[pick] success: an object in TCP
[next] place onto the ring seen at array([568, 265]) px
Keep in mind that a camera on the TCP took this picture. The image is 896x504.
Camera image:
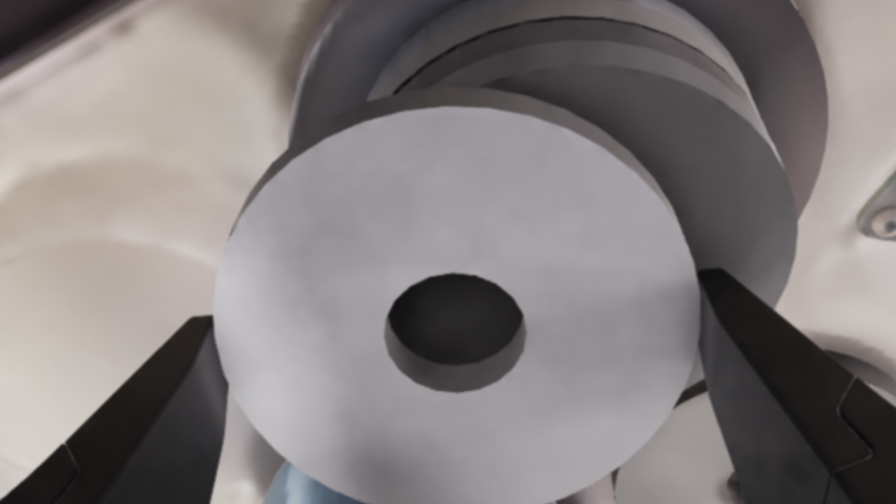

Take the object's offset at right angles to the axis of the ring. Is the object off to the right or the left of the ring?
It's off to the left.

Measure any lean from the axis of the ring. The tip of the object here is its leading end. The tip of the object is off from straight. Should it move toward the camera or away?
toward

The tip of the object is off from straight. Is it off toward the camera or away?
away

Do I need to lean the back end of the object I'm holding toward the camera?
No.
